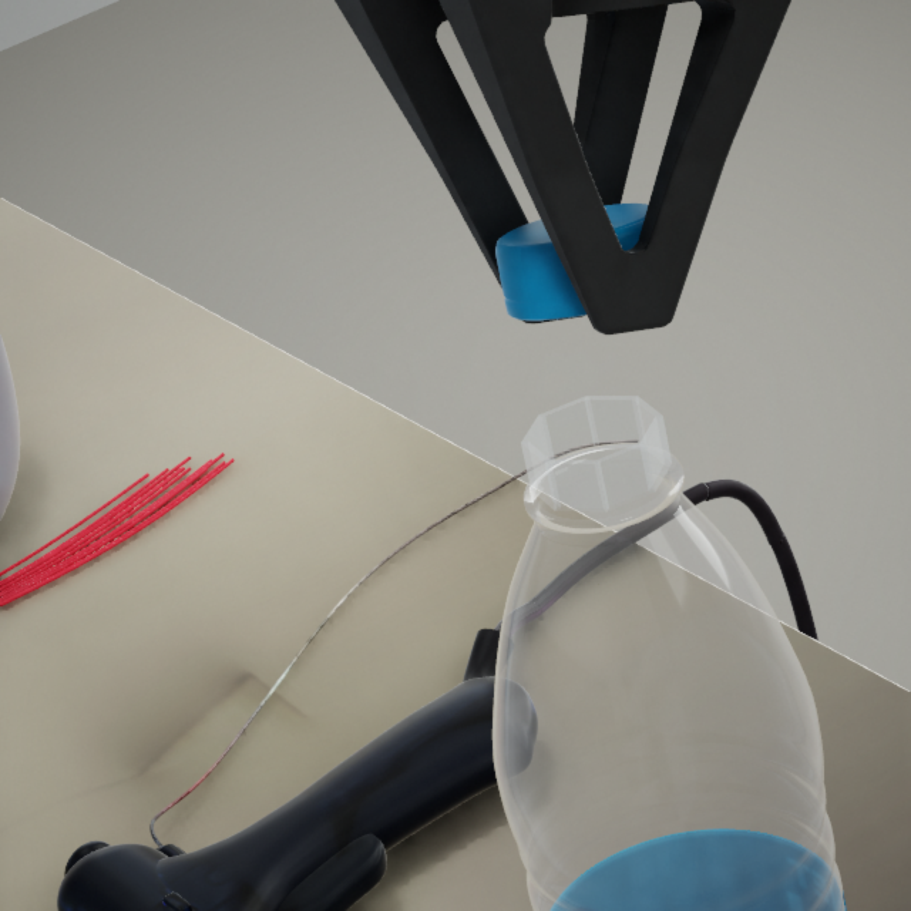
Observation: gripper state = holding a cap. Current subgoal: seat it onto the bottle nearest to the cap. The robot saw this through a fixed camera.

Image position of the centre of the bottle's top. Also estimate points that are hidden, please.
[591, 429]
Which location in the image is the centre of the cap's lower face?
[592, 296]
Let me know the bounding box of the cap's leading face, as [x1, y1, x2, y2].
[508, 273, 677, 321]
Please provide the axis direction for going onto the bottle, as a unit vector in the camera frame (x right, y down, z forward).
[0.19, 0.86, 0.48]
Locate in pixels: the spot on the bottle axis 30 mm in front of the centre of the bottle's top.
[563, 289]
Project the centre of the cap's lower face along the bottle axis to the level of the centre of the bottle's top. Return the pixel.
[614, 404]
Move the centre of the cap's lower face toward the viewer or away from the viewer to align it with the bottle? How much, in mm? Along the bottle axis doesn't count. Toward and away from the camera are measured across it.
toward, 7.9 mm
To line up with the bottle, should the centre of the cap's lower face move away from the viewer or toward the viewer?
toward
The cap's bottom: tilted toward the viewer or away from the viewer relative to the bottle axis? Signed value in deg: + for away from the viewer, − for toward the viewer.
-15
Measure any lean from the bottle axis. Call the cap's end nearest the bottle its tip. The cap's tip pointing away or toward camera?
toward
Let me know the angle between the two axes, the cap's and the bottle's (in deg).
15 degrees
